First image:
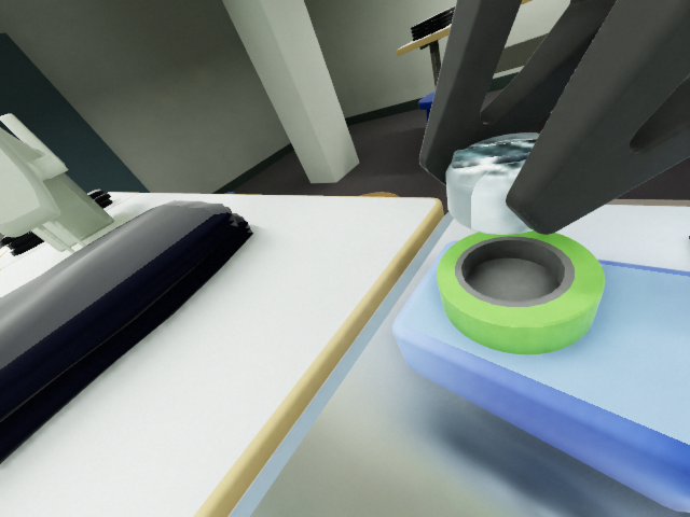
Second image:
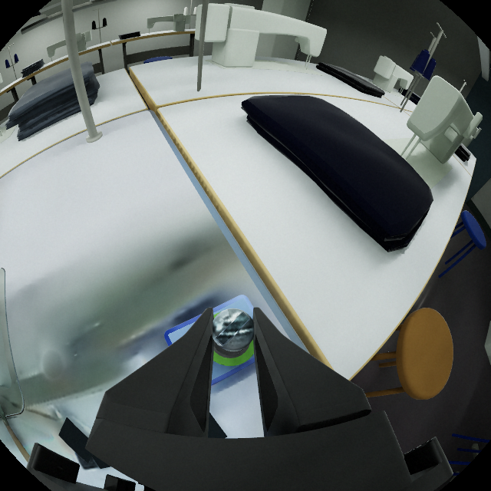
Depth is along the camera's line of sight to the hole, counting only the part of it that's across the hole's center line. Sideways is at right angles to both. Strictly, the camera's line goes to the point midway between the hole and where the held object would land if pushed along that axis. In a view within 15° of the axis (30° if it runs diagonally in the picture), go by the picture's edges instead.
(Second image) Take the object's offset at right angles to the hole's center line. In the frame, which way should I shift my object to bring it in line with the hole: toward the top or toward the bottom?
bottom

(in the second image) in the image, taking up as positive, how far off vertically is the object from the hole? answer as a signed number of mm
+1.7 mm

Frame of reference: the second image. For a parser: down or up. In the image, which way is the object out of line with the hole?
up

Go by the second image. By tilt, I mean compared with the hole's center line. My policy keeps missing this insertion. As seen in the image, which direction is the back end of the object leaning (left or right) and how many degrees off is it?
Left, 5.2 degrees

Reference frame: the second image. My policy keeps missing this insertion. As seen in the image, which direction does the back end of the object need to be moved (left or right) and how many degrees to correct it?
Right, 5.2 degrees

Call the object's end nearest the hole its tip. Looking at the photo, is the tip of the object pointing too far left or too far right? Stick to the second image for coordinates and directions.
It's pointing too far right.
